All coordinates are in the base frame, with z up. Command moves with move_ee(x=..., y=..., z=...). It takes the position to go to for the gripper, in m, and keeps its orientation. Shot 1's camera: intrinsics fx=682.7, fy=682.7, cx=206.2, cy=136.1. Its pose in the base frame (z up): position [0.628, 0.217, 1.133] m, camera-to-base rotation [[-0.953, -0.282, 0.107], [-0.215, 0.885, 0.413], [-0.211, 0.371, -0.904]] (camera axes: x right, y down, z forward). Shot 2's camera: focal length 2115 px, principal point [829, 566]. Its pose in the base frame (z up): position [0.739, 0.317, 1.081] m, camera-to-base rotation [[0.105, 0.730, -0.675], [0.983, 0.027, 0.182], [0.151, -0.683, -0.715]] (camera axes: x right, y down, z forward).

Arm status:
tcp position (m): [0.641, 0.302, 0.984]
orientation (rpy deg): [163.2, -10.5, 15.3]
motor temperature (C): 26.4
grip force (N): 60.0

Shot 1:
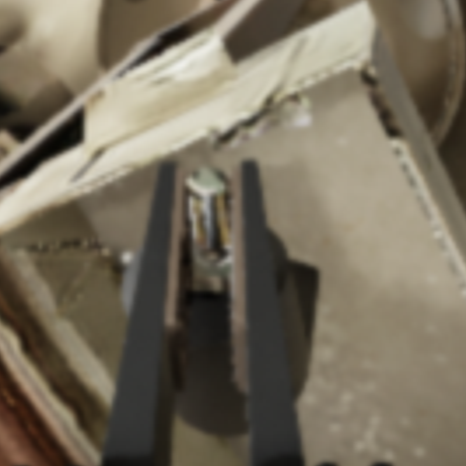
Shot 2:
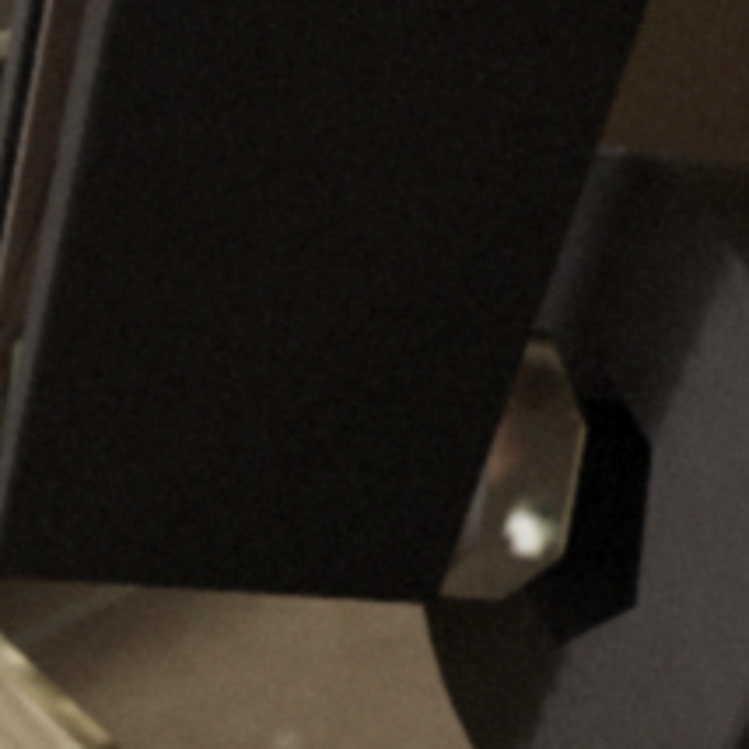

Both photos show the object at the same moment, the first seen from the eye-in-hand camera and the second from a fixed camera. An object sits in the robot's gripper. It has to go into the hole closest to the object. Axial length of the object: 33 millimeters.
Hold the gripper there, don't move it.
move_ee(x=0.641, y=0.302, z=0.984)

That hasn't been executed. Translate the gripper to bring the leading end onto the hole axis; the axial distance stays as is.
move_ee(x=0.644, y=0.303, z=0.984)
